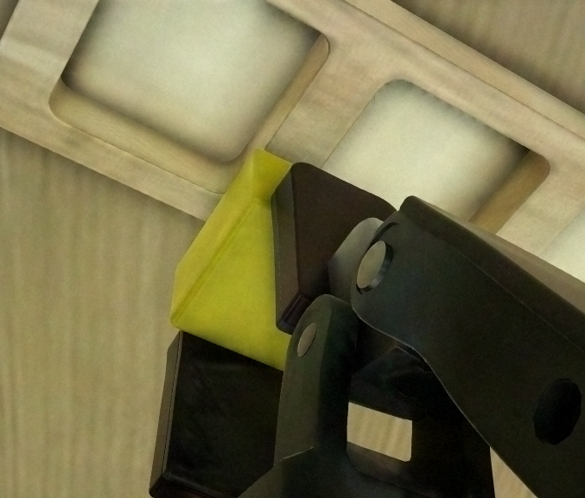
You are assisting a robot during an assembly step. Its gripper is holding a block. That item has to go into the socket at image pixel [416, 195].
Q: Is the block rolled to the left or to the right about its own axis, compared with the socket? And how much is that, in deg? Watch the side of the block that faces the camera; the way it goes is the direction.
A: 0.8 deg left
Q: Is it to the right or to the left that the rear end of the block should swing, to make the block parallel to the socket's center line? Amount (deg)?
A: 0.2 deg right
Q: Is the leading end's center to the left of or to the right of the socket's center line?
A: Left
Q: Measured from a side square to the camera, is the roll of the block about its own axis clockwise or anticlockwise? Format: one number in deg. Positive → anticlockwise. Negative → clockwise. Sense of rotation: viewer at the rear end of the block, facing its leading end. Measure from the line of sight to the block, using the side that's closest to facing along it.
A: -31.1
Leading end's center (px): (287, 242)
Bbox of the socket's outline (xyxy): [280, 71, 558, 298]
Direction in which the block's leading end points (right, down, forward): [-0.02, -0.61, 0.79]
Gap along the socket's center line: 13.2 mm
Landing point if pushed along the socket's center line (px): (286, 201)
